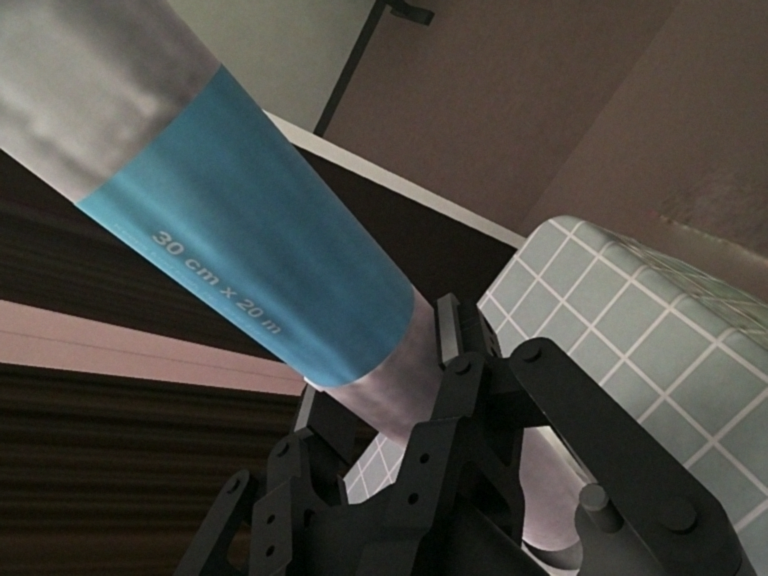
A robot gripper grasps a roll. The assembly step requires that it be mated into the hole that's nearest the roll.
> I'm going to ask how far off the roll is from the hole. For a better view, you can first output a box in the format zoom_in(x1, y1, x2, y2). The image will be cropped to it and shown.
zoom_in(350, 226, 700, 576)
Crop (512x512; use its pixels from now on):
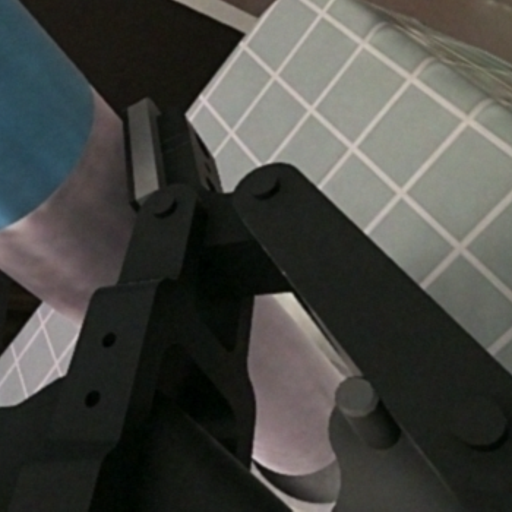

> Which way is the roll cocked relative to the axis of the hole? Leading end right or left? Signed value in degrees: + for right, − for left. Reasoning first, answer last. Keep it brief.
Leading end at (291, 409)
50 mm back along its center line: (239, 360)
If it were straight, that would be at (282, 375)
The difference has a component of 40.6 px left
At about 3.12 px/mm, that's 40.6 / 3.12 = 13.0 mm
Its rear end leans asin(13.0 / 50) = 15° that way, so its leading end points right
Final answer: 15

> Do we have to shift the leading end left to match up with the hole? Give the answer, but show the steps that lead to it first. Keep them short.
Leading end at (291, 409), hole at (308, 428)
Gap along the axis ≈ 16.3 mm
Pushed straight in, it lands at (294, 418)
Its miss has a component of 12.0 px left
Scale that way ≈ 2.65 px/mm
Offset = 12.0 / 2.65 = 4.5 mm
Final answer: no

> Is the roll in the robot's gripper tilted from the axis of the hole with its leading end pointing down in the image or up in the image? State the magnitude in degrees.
down, 7 deg

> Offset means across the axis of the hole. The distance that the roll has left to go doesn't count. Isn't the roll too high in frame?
Yes

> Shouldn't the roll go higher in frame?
No
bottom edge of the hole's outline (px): (323, 503)
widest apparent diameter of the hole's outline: 152 px
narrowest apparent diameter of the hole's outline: 129 px
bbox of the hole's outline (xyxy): [241, 360, 380, 503]
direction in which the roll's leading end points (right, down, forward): [0.56, 0.60, 0.58]
